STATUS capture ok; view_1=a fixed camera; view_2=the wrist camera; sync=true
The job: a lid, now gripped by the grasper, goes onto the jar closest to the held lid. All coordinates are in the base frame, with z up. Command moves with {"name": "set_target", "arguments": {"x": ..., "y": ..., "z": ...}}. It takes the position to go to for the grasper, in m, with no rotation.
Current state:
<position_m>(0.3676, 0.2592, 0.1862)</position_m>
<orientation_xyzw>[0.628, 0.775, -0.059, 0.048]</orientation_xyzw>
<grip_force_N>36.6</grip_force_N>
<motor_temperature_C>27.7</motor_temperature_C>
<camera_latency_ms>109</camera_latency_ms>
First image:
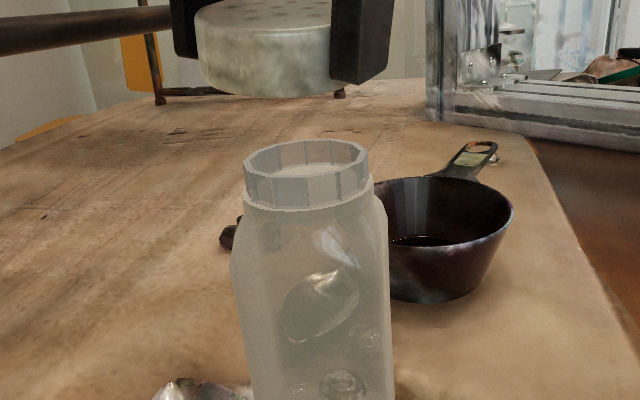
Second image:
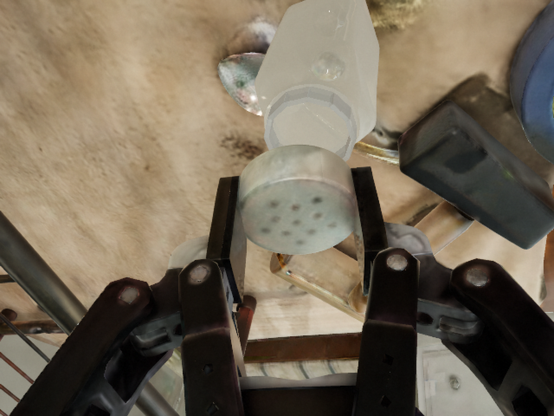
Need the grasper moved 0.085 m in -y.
{"name": "set_target", "arguments": {"x": 0.3676, "y": 0.1742, "z": 0.1862}}

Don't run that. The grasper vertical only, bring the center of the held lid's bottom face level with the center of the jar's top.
{"name": "set_target", "arguments": {"x": 0.3676, "y": 0.2592, "z": 0.1622}}
